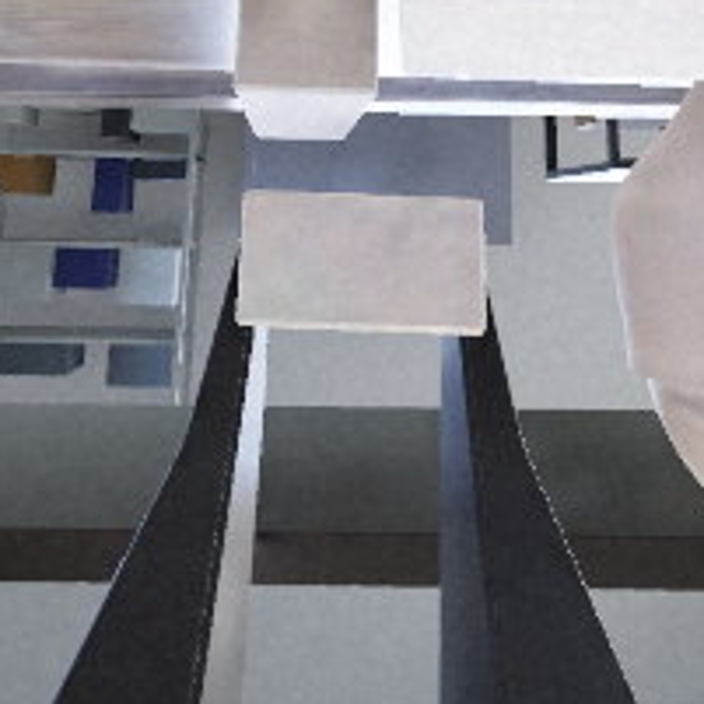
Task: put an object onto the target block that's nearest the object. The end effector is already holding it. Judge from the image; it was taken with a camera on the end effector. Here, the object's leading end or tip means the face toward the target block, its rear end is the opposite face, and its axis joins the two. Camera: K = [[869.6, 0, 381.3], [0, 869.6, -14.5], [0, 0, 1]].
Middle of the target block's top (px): [302, 121]
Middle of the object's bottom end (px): [358, 210]
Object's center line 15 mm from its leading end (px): [353, 316]
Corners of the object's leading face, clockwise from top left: [238, 188], [484, 198], [434, 224], [277, 218]
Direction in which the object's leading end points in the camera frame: [0.04, -0.95, 0.31]
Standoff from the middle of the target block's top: 11.4 mm
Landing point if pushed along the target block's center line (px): [360, 134]
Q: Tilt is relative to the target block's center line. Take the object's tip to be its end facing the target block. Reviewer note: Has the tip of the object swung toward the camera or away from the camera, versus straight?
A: The tip has swung 4° away from the camera.
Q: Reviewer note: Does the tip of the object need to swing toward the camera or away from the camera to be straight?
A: The tip needs to swing 4° toward the camera.
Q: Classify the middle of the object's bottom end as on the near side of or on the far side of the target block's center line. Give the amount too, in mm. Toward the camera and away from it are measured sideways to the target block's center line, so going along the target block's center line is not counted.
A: Can't tell exactly from this view: somewhere between 10.0 mm to the far side and 29.0 mm to the far side. I'd look again from closer, or from another side.
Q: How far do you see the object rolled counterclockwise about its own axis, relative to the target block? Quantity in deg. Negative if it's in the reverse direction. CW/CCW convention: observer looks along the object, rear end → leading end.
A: +4
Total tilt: 4 deg
